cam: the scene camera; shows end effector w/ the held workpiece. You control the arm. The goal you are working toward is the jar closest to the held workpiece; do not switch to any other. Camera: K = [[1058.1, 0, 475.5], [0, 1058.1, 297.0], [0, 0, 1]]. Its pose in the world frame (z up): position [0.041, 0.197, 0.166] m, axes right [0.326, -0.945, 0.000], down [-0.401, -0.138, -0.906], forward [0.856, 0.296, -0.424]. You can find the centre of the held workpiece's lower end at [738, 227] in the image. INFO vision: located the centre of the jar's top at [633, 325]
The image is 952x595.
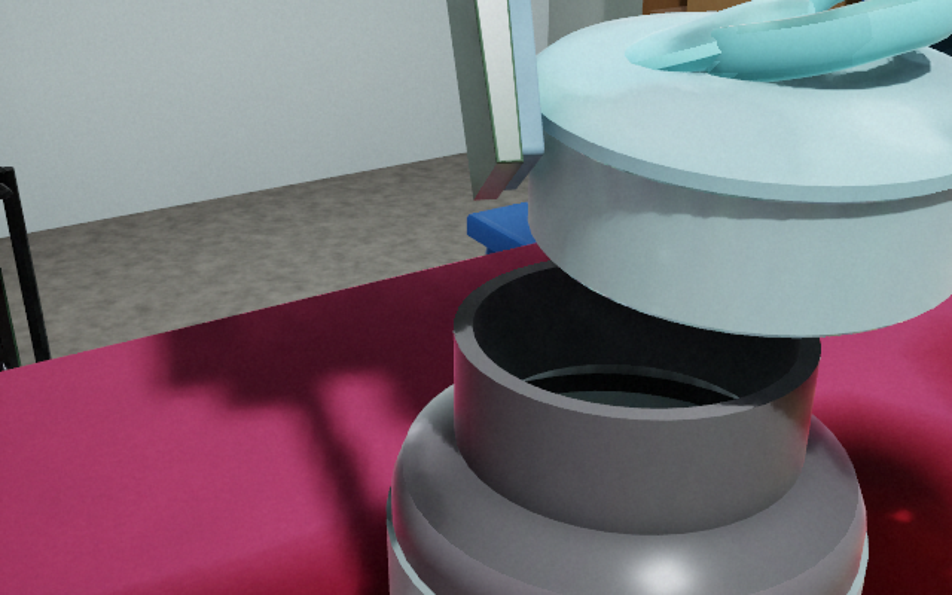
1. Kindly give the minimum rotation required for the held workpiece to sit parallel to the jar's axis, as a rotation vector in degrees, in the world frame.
[-3, 5, 0]
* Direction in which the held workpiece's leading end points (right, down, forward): [-0.01, 0.86, 0.51]

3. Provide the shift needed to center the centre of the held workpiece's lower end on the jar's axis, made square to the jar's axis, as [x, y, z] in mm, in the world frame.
[-4.7, 14.0, 0.0]
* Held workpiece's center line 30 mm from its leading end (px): [769, 30]

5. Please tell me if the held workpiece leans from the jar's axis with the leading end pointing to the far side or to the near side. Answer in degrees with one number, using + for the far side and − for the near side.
5

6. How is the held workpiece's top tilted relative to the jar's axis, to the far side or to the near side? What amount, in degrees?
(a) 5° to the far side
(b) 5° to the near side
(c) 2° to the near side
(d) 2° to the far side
b
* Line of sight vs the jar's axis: 64°
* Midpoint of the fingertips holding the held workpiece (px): [755, 162]

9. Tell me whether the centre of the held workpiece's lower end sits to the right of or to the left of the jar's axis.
Right
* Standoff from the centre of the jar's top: 16.6 mm
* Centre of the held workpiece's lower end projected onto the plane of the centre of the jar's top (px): [727, 325]

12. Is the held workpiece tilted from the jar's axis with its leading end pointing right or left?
Left

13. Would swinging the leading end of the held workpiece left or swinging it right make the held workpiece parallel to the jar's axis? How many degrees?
Right, 2°

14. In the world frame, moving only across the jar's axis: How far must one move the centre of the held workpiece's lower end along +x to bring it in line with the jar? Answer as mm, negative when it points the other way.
-4.7

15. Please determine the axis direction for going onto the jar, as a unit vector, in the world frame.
[0.00, 0.00, -1.00]
